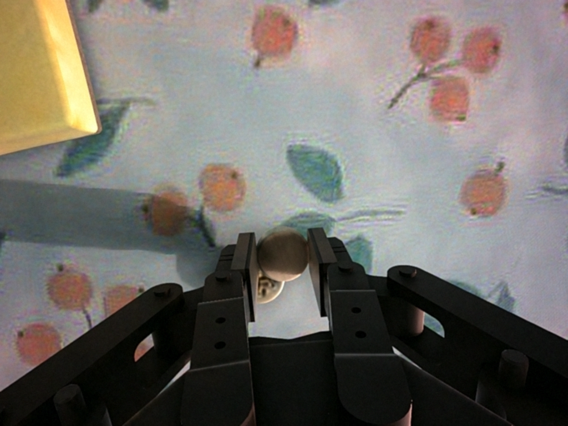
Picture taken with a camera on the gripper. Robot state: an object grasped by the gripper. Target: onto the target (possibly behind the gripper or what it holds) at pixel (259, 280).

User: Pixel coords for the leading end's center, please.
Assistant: x=282, y=250
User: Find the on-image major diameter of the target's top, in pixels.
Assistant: 50
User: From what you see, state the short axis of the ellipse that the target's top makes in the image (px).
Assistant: 47
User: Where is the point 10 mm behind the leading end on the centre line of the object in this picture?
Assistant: x=282, y=256
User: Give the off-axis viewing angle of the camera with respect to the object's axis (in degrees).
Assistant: 16
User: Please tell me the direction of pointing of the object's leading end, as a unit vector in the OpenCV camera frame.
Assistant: [-0.02, -0.17, 0.98]
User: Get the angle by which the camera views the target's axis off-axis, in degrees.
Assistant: 17
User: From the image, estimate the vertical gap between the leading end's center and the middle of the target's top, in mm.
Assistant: 2.7
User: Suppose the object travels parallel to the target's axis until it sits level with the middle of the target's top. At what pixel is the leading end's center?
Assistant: x=281, y=249
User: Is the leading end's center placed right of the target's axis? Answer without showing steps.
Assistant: yes
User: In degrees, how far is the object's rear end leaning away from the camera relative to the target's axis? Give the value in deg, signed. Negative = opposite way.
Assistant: 3
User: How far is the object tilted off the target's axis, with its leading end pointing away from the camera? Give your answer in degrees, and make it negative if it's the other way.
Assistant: -3
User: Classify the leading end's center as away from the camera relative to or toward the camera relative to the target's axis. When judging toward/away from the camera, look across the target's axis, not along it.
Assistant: toward
